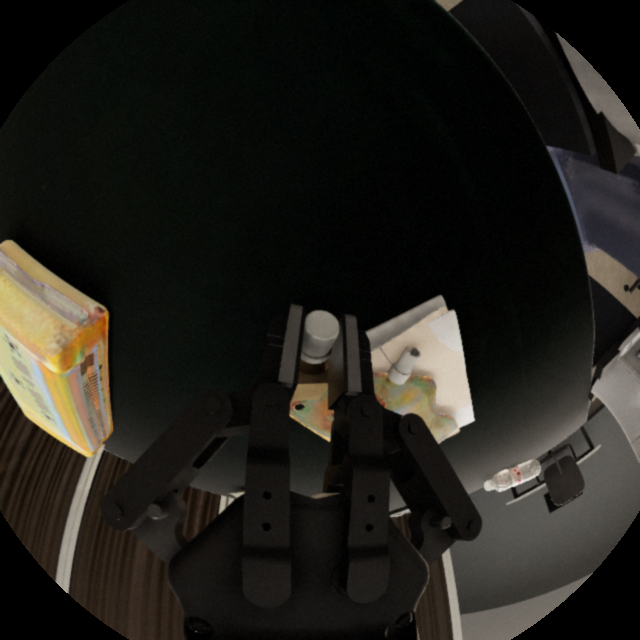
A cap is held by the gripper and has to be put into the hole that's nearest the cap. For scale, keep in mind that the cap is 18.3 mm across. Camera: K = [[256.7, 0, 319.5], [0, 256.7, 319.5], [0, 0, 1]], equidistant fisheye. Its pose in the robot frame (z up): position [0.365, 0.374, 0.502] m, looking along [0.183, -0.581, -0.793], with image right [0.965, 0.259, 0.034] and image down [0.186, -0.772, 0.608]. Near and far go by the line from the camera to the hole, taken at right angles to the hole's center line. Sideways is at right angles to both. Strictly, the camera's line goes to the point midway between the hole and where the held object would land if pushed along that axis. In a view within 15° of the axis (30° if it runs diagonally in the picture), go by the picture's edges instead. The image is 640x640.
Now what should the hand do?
Move the cap 2.9 mm away from the camera. Then guide it straight in.

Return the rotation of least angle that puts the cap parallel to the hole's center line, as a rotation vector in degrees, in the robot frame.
[-1, 0, -1]

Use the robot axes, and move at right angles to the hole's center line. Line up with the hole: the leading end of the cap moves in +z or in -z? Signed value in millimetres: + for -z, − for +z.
2.4

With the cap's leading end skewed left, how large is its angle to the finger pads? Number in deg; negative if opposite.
0.0

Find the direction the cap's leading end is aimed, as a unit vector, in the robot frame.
[0.03, -0.96, -0.29]

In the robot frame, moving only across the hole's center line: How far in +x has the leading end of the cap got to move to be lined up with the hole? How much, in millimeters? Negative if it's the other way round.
1.6
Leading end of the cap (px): [312, 346]
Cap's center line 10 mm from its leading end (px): [317, 335]
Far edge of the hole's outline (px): [317, 339]
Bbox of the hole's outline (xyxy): [289, 337, 330, 374]
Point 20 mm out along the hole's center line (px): [320, 334]

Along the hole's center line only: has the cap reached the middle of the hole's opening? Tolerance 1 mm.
No
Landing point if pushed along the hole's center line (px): [306, 359]
